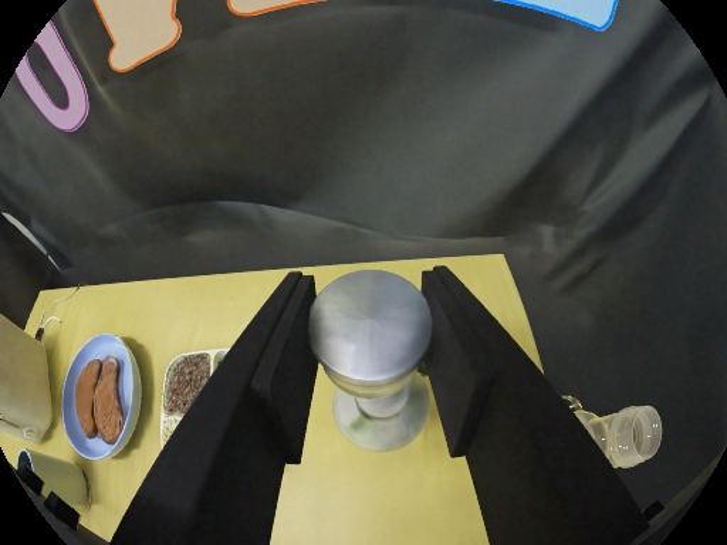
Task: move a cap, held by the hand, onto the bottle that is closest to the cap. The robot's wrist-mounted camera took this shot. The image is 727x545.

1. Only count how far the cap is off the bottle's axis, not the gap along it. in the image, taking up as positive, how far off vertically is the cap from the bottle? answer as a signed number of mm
-1.9 mm
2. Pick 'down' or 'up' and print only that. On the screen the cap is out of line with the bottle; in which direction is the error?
down
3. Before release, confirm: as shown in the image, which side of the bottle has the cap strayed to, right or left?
Left
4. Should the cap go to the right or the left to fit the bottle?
It should go to the right.
